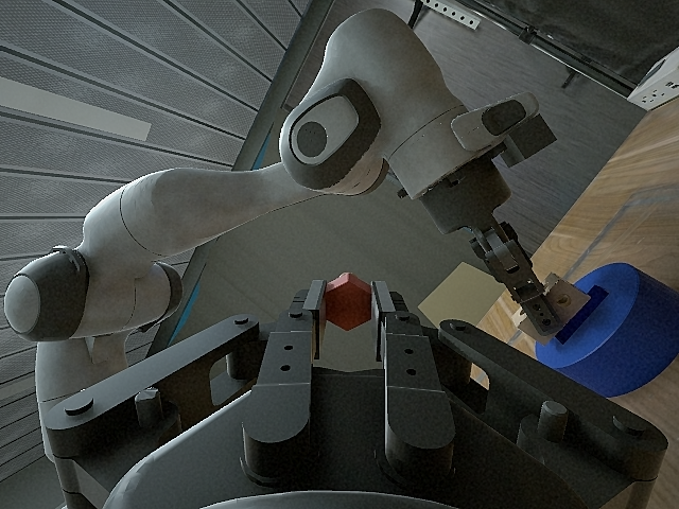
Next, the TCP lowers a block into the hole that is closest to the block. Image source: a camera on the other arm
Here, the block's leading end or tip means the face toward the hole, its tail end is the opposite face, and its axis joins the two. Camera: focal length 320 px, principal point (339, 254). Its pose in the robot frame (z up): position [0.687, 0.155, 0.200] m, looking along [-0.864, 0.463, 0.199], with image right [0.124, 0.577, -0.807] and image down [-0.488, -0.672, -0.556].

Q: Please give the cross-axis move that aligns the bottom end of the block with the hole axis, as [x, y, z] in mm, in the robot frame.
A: [2.6, 12.3, 0.0]
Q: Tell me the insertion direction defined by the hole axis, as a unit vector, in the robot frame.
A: [0.00, 0.00, -1.00]
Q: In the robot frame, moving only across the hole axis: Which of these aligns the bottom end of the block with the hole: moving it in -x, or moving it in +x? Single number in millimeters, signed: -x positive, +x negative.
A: -2.6
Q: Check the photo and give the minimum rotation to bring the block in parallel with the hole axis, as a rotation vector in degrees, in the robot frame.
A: [0, 0, 0]
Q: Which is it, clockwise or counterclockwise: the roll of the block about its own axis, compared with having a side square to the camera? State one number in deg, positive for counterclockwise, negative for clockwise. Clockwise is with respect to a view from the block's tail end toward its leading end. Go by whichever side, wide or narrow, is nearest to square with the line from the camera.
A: -8
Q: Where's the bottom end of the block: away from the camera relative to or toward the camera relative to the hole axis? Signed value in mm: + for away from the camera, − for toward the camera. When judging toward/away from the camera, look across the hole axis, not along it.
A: -6.1
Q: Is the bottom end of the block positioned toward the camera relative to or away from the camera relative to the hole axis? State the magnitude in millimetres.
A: toward, 6.1 mm
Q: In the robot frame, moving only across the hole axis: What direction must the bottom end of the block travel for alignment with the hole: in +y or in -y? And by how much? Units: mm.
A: +y, 12.3 mm
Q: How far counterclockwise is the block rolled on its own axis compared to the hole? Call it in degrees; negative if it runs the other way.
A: -5
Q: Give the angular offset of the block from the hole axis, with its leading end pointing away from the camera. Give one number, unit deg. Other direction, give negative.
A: 0
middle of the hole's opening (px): (579, 314)
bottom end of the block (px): (562, 317)
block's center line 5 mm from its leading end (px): (557, 314)
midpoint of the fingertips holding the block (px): (543, 318)
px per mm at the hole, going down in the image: 1.1
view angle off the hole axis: 66°
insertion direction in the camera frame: [0.81, 0.56, -0.20]
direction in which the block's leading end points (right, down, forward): [0.81, 0.56, -0.20]
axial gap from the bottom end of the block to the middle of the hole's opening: 11.7 mm
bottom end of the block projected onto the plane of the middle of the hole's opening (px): (574, 324)
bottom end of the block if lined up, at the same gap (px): (567, 306)
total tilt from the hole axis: 0°
